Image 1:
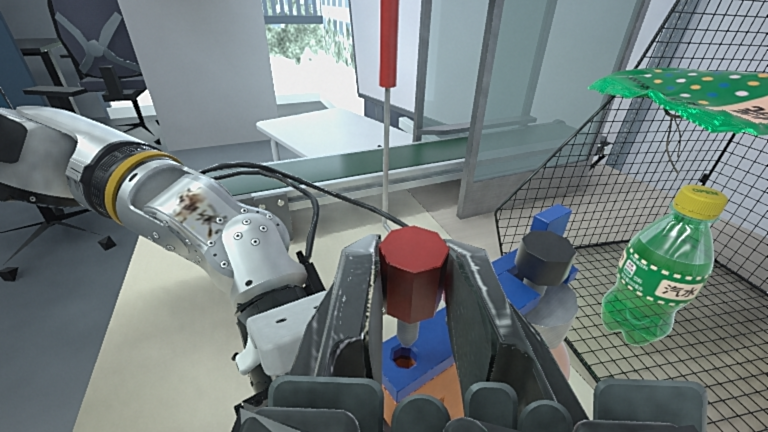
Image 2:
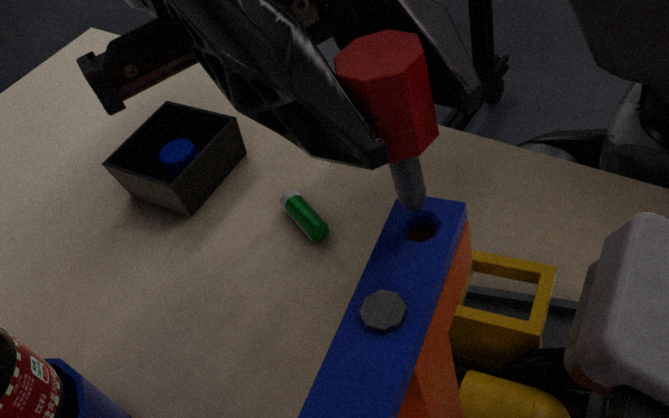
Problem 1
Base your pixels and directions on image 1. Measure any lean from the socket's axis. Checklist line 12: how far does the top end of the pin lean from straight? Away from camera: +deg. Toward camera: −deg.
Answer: -4°
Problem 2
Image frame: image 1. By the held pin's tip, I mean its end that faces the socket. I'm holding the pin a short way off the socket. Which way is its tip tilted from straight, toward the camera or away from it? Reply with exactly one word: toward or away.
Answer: away
